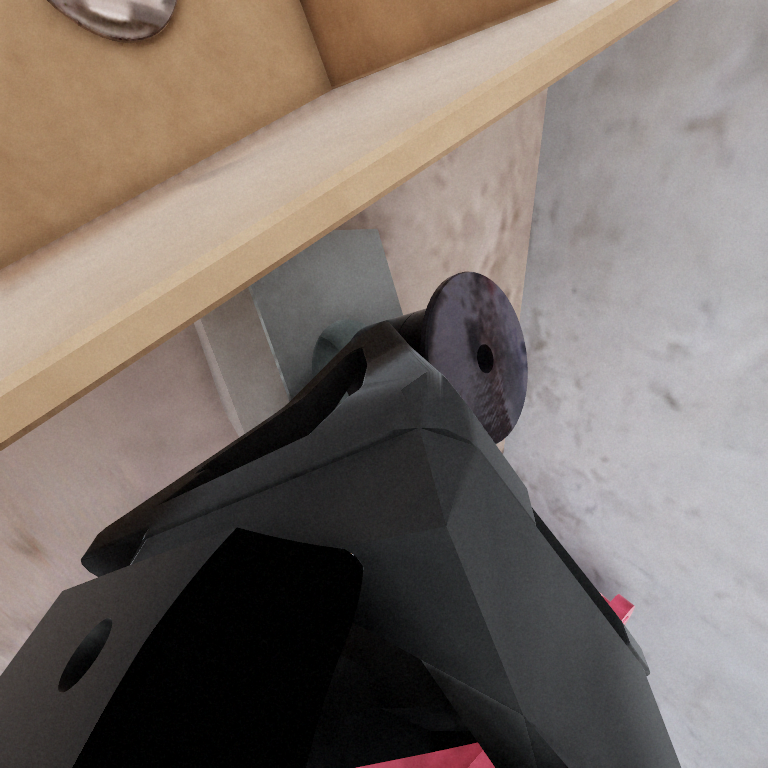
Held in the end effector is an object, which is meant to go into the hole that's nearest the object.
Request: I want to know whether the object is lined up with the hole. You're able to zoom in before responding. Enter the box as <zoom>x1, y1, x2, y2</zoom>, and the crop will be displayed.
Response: <zoom>230, 200, 540, 510</zoom>
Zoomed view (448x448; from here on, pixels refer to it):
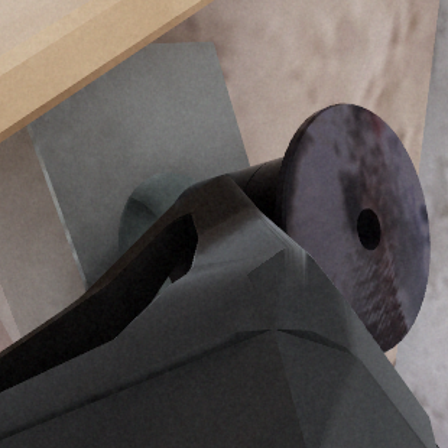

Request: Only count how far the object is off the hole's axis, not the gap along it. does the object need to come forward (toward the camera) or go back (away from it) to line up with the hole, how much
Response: forward, 5.5 mm

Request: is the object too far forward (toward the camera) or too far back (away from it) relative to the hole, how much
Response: too far back, 5.5 mm

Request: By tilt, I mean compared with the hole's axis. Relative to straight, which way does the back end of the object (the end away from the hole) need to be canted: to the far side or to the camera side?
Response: Far side

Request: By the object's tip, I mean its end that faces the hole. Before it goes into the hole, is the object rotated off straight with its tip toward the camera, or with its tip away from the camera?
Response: It's rotated with its tip away from the camera.

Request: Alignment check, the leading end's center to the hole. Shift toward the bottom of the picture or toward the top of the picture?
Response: up

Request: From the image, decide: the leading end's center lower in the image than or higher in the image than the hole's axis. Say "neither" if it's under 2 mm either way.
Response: lower

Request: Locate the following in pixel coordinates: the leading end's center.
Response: [217, 250]

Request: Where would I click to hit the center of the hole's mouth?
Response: [181, 246]

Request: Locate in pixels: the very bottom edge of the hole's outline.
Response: [196, 320]

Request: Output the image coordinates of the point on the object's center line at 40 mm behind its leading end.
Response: [353, 231]

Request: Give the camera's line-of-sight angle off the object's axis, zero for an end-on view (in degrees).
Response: 42 deg

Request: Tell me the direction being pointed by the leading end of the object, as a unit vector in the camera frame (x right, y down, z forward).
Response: [-0.66, 0.07, 0.74]

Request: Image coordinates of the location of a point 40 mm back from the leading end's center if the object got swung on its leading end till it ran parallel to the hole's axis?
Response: [359, 224]

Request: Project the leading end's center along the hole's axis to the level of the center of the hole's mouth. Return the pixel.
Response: [199, 253]

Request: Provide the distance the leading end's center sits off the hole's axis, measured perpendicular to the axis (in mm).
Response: 6.1 mm
